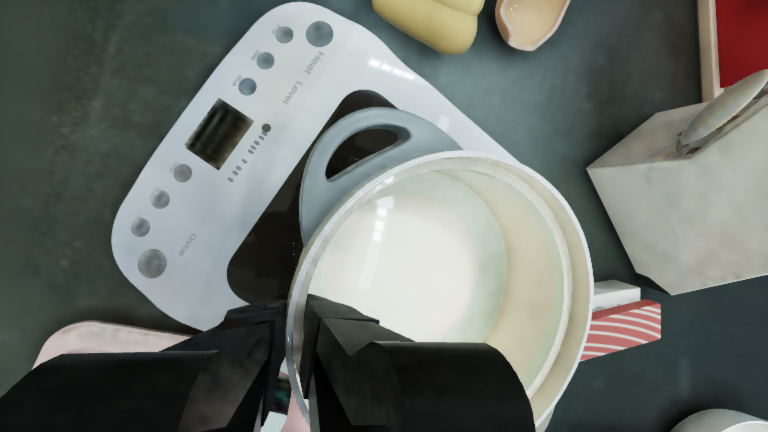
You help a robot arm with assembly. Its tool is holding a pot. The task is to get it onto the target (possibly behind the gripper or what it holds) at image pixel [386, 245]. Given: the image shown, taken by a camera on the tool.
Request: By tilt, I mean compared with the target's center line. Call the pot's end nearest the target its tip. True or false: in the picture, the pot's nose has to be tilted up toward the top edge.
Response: False

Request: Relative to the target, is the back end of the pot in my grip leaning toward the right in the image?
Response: Yes

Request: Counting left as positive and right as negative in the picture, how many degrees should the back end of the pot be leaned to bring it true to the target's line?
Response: 3°

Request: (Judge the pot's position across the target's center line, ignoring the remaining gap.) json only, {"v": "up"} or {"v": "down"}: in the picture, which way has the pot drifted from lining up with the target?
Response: {"v": "down"}

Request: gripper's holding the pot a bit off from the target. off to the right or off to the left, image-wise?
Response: to the right

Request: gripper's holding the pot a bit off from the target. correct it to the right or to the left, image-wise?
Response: to the left
